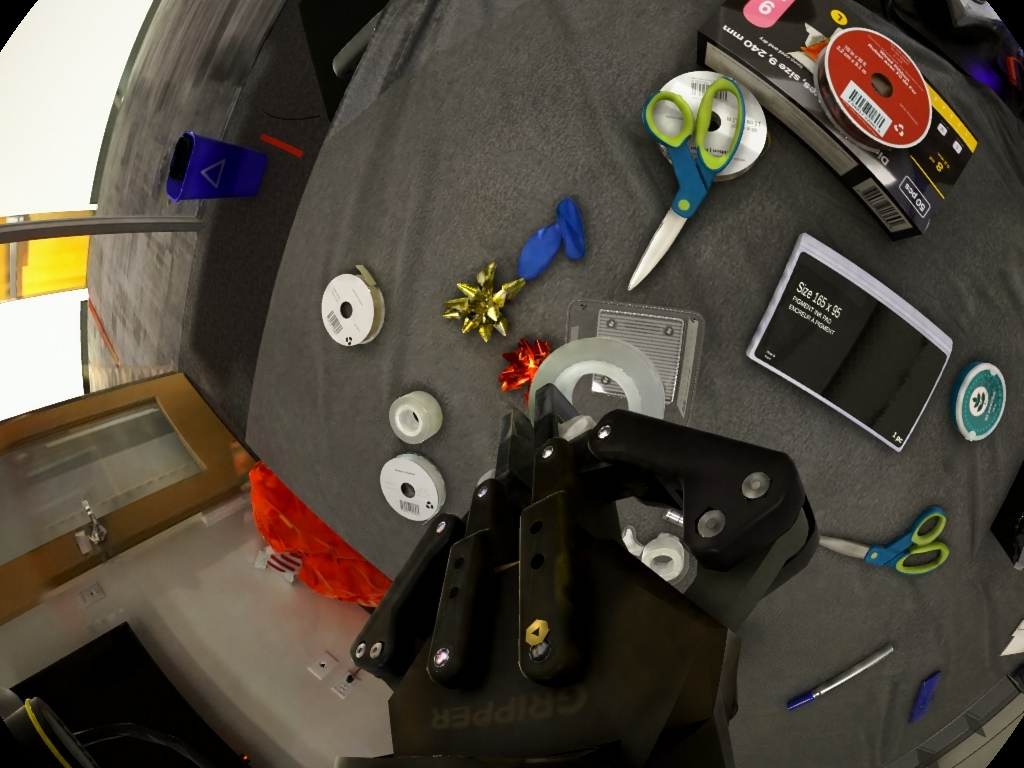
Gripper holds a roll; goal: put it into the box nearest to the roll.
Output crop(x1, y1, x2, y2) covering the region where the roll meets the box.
crop(490, 160, 820, 490)
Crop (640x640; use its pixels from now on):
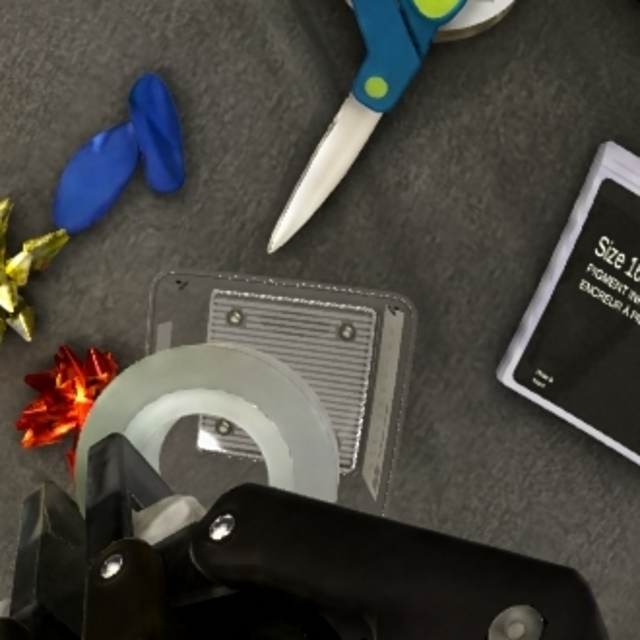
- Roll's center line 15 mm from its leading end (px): (205, 477)

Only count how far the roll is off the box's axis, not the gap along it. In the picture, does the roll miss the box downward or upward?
It misses upward in the picture.
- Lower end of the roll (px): (217, 465)
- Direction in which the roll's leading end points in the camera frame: [0.37, -0.13, 0.92]
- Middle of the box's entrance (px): (270, 414)

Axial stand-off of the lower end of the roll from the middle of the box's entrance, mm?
Hard to tell from nearly end-on: about 108 to 140 mm. A look from the side would help.

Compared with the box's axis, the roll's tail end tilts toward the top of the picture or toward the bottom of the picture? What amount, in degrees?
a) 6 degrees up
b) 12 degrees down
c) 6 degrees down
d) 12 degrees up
a
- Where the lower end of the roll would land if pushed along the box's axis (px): (270, 374)
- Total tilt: 6 degrees
